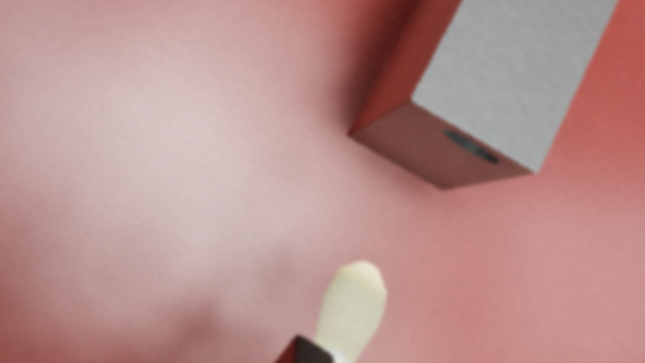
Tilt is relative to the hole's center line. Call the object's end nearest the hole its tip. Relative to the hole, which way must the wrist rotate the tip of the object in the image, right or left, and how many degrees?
Right, 4.7 degrees
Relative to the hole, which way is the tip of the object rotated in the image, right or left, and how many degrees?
Left, 4.7 degrees
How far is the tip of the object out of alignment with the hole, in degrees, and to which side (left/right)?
4.7 degrees, left
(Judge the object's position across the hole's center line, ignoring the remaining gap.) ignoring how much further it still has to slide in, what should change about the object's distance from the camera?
make it closer
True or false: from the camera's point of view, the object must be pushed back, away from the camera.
False
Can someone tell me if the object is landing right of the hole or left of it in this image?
It's landing left of it.
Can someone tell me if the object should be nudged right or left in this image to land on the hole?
It should be nudged right.
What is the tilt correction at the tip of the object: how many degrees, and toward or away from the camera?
20.8° toward the camera
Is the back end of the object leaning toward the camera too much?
Yes
